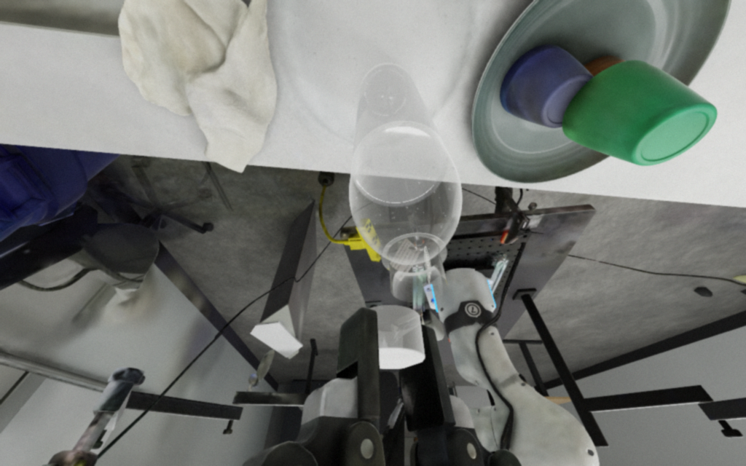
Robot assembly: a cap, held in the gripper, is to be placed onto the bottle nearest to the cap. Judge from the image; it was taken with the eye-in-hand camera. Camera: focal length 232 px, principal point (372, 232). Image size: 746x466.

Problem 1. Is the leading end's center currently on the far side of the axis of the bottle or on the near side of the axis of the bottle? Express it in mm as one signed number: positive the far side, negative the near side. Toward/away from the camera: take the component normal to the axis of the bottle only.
14.2
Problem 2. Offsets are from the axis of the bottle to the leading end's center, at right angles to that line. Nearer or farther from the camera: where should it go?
nearer
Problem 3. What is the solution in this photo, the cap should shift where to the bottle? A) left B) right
B
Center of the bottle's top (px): (414, 258)
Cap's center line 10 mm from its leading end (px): (389, 341)
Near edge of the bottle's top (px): (413, 236)
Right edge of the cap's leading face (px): (420, 318)
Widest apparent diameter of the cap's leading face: 61 px
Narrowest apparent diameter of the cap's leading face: 27 px
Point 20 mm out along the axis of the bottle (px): (420, 293)
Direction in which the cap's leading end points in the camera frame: [0.02, -0.72, 0.70]
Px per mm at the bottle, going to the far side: 1.2
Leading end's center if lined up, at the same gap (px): (421, 303)
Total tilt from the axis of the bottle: 1.7°
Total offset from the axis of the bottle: 21.0 mm
